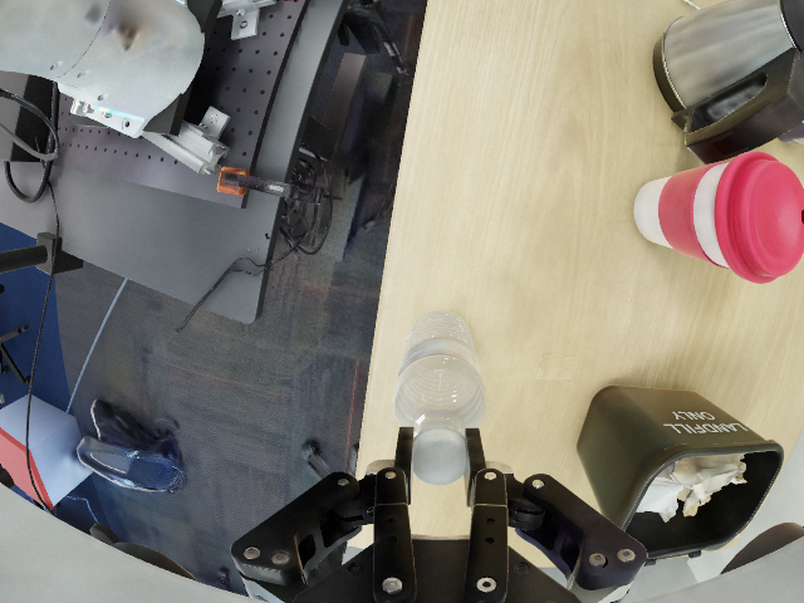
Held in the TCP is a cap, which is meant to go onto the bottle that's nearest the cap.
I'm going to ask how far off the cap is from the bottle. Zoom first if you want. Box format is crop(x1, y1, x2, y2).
crop(380, 370, 530, 520)
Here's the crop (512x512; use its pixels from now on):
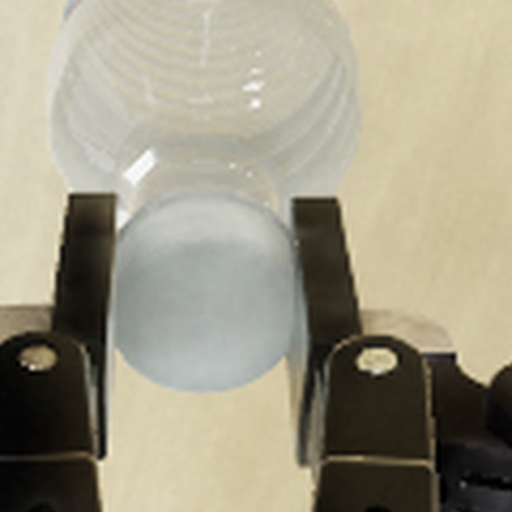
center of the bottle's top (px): [202, 223]
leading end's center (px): [203, 274]
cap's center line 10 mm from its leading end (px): [204, 311]
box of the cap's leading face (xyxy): [103, 188, 303, 355]
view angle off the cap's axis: 32 degrees
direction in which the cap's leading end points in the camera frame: [0.08, -0.16, 0.98]
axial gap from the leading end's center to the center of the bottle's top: 31.0 mm
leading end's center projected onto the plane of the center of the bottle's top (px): [204, 168]
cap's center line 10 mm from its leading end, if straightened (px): [203, 315]
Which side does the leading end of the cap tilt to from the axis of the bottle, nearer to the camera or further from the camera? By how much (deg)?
4 degrees further
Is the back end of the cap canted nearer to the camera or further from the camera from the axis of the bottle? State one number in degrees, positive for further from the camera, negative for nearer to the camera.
-4
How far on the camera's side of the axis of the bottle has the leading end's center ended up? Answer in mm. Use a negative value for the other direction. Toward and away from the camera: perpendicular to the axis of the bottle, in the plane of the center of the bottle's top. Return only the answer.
10.9
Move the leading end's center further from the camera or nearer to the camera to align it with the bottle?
further
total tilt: 4 degrees
